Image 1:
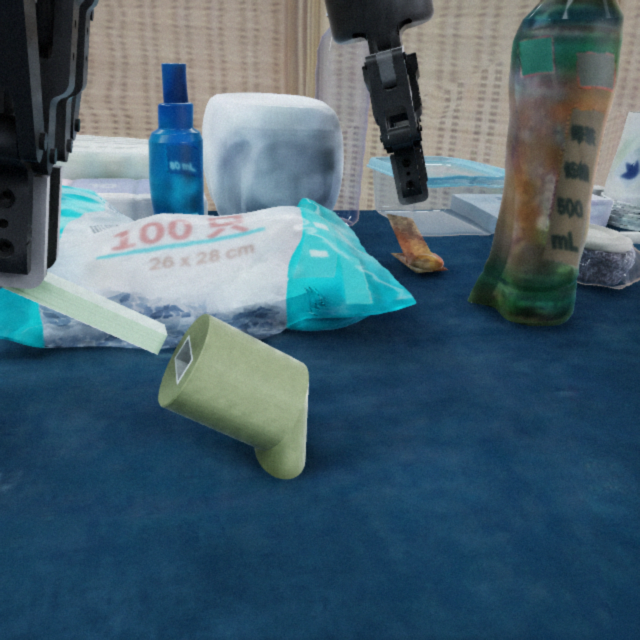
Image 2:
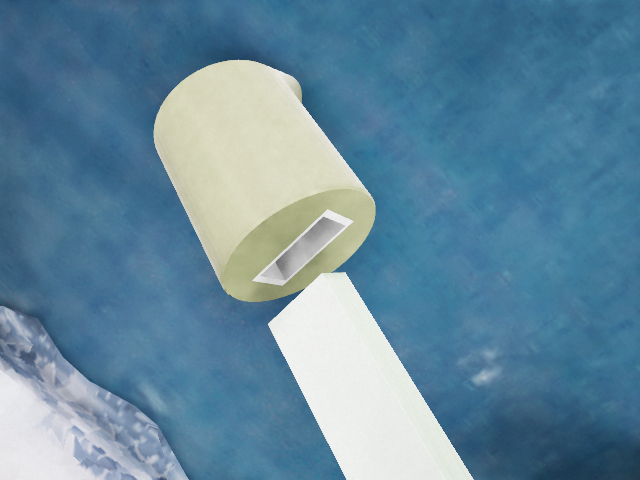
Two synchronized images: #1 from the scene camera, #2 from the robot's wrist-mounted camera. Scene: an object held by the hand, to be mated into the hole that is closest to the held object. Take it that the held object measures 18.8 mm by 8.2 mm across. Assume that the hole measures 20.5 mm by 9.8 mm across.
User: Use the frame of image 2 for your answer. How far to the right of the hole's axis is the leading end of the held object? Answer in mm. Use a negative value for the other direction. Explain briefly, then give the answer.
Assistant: Leading end at (306, 298), hole at (303, 250)
Gap along the axis ≈ 10.3 mm
Pushed straight in, it lands at (285, 262)
Its miss has a component of 21.5 px to the left
Scale that way ≈ 4.4 px/mm
Offset = 21.5 / 4.4 = 4.9 mm
Answer: -4.9
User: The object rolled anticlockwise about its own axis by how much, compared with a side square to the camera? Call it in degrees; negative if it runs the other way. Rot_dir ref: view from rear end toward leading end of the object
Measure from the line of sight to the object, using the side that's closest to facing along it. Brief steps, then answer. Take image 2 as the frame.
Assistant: Across its leading end, its midline runs from (280, 322) to (333, 272)
Square to the camera, that would run from (268, 320) to (343, 277)
So it's rolled about 36° anticlockwise
Answer: +36
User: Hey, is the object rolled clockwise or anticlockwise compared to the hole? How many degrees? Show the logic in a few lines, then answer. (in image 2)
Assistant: Across its leading end, its midline runs from (280, 322) to (333, 272)
Matched to the hole, that would run from (276, 322) to (337, 273)
So it's rolled about 9° anticlockwise
Answer: Anticlockwise, 9 degrees
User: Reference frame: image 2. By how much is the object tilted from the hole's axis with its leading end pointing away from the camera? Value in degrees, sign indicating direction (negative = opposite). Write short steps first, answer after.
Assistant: If it were straight, the object would be seen about 68° from end-on
It's seen about 71° from end-on
Its rear end leans 71 - 68 = 3° further from the camera, so its leading end points nearer to the camera
Answer: -3
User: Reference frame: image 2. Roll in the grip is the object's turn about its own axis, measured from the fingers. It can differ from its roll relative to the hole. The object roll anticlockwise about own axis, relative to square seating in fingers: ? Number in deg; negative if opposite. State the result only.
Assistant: +9
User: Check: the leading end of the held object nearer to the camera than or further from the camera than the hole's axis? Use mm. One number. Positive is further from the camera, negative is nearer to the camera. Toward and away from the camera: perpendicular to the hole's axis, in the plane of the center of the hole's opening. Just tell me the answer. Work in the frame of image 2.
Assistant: +0.4
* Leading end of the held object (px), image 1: (161, 339)
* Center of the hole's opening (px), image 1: (183, 358)
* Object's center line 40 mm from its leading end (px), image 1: (58, 293)
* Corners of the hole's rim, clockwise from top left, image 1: (188, 338), (191, 359), (177, 381), (175, 358)
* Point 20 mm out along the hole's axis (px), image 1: (135, 336)
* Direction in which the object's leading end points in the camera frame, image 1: [0.84, 0.42, 0.35]
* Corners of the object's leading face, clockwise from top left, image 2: (267, 324), (321, 273), (345, 272), (292, 320)
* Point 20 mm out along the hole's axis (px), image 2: (347, 323)
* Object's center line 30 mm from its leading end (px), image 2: (379, 428)
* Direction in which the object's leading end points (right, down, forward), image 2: [-0.48, -0.78, 0.41]
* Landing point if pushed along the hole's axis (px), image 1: (184, 350)
